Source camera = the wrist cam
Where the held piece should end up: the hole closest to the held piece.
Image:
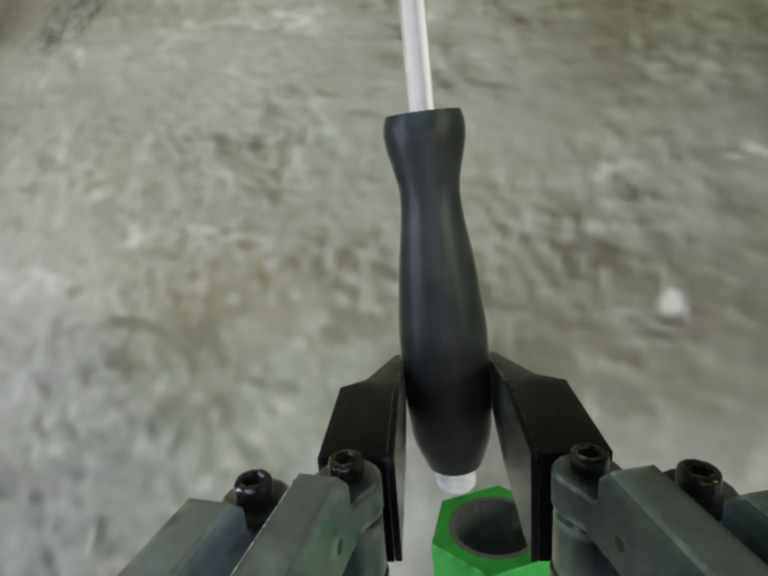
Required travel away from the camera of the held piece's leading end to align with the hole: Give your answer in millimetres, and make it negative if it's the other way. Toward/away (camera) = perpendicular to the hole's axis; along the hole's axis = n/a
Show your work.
Leading end at (456, 482), hole at (494, 525)
Gap along the axis ≈ 14.7 mm
Pushed straight in, it lands at (461, 530)
Its miss has a component of 4.2 px nearer to the camera
Scale that way ≈ 2.46 px/mm
Offset = 4.2 / 2.46 = 1.7 mm
Answer: 1.7
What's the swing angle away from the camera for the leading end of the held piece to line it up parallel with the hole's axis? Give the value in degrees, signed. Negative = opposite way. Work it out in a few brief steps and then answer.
If it were straight, the held piece would be seen about 56° from end-on
It's seen about 53° from end-on
Its rear end leans 56 - 53 = 3° nearer to the camera, so its leading end points further from the camera
Answer: -3
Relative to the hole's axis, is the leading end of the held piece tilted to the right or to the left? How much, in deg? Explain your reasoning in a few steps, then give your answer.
Leading end at (456, 482)
50 mm back along its center line: (440, 308)
If it were straight, that would be at (439, 305)
The difference has a component of 0.9 px to the right
At about 4.04 px/mm, that's 0.9 / 4.04 = 0.2 mm
Its rear end leans asin(0.2 / 50) = 0° that way
Answer: 0°
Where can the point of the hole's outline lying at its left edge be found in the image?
(454, 526)
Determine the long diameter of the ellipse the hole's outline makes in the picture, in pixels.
83
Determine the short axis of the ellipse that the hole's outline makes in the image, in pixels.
54
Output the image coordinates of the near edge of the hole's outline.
(498, 554)
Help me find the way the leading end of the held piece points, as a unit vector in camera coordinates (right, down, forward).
[0.12, 0.96, 0.26]
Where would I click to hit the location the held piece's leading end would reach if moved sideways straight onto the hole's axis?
(491, 478)
